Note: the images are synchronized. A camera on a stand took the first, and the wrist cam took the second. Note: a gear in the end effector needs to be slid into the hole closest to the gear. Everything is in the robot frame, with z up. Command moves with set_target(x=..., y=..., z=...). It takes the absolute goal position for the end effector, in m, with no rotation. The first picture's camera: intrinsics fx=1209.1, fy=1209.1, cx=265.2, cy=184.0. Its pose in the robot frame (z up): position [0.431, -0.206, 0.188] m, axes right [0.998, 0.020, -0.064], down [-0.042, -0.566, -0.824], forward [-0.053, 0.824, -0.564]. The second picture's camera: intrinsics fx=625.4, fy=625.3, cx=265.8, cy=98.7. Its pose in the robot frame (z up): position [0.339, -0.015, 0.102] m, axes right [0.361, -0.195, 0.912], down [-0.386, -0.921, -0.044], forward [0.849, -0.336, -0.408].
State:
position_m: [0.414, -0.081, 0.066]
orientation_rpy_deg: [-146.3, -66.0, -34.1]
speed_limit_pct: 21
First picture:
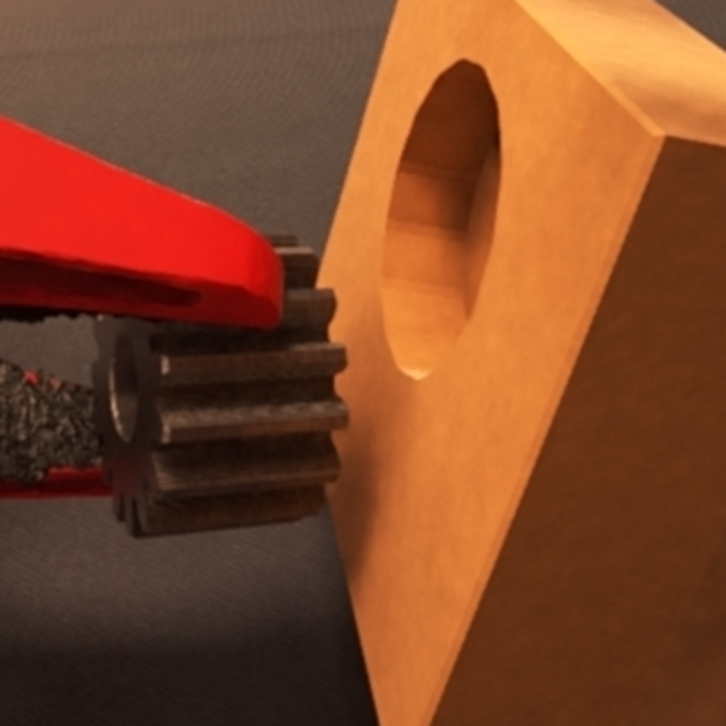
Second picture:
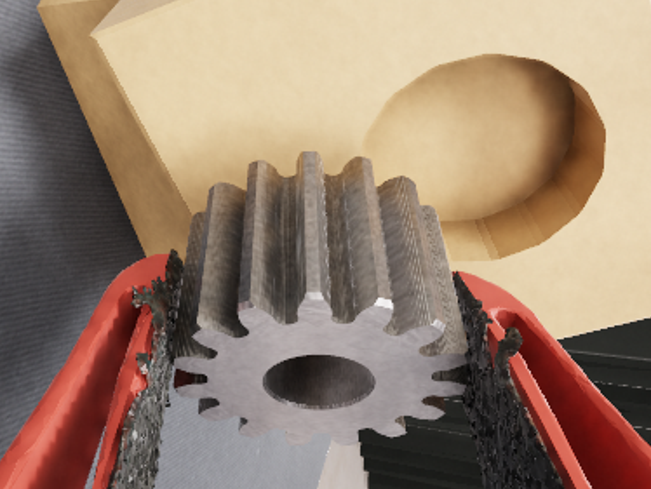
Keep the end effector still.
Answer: set_target(x=0.414, y=-0.081, z=0.066)
